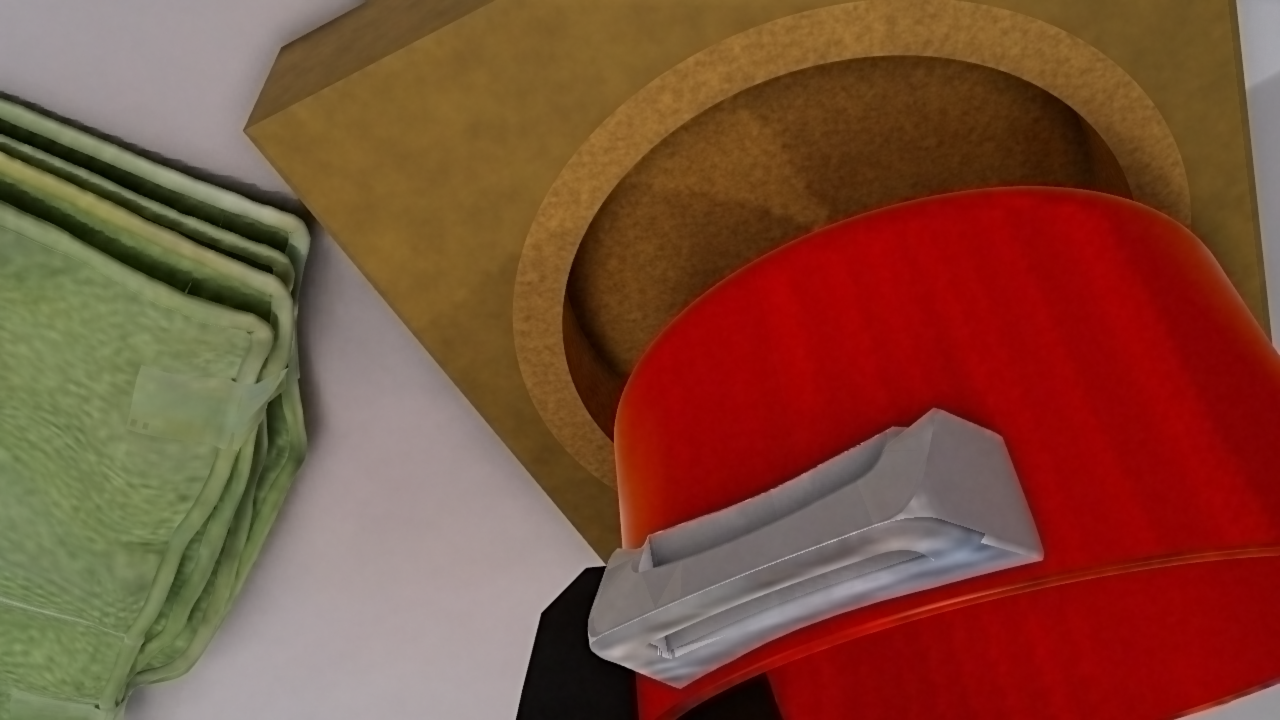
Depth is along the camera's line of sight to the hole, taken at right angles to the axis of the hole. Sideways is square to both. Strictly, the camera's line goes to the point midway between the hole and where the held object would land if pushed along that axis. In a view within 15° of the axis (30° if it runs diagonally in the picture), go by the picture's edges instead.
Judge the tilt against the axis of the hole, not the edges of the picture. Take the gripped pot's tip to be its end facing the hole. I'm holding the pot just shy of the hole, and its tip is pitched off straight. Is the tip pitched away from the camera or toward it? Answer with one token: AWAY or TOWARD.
TOWARD
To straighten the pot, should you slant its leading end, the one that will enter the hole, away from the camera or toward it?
away
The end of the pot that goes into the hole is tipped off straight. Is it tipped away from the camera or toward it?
toward
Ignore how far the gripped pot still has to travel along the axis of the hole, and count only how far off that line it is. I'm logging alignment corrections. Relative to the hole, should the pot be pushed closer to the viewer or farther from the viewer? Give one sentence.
It should be pushed farther from the viewer.
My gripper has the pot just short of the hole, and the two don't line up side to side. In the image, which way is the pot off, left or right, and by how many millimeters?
Right, 4.8 mm
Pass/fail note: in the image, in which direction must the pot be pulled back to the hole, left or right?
Left
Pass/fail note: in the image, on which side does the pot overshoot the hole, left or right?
Right
